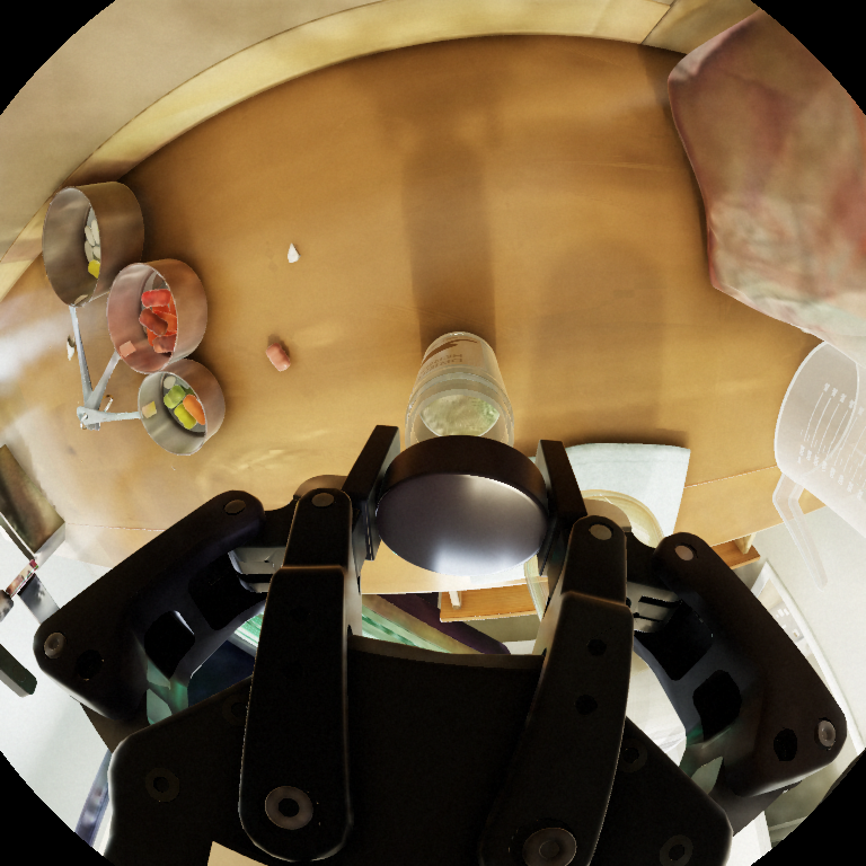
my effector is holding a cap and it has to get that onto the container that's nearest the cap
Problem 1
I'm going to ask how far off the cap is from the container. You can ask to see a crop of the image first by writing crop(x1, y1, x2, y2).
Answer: crop(300, 320, 560, 580)
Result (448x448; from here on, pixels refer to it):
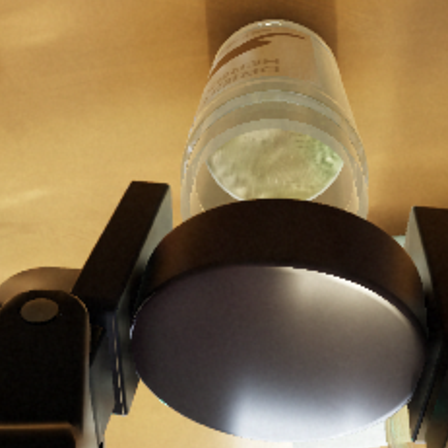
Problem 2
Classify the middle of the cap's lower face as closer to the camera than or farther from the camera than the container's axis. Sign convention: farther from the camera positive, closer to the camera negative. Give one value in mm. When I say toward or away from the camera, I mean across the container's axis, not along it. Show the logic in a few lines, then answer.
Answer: Leading end at (282, 307), container at (274, 208)
Gap along the axis ≈ 34.2 mm
Pushed straight on, it lands at (281, 203)
Its miss has a component of 4.9 px closer to the camera
Scale that way ≈ 4.37 px/mm
Offset = 4.9 / 4.37 = 1.1 mm
=> -1.1
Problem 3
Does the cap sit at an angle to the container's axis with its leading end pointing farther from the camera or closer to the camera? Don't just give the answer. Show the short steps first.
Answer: Leading end at (282, 307)
10 mm back along its center line: (277, 358)
If it were straight, that would be at (282, 349)
The difference has a component of 10.1 px farther from the camera
At about 5.15 px/mm, that's 10.1 / 5.15 = 2.0 mm
Its back end leans asin(2.0 / 10) = 12° that way, so its leading end points closer to the camera
=> Closer
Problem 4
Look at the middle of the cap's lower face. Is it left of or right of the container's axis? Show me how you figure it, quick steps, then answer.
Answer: Leading end at (282, 307), container at (274, 208)
Gap along the axis ≈ 34.2 mm
Pushed straight on, it lands at (281, 203)
Its miss has a component of 7.4 px right
Scale that way ≈ 4.94 px/mm
Offset = 7.4 / 4.94 = 1.5 mm
=> Right
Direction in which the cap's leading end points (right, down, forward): [0.13, -0.62, 0.77]
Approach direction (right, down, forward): [0.07, -0.46, 0.89]
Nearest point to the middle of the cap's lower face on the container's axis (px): (272, 312)
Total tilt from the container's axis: 12 deg
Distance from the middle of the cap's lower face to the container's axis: 1.9 mm
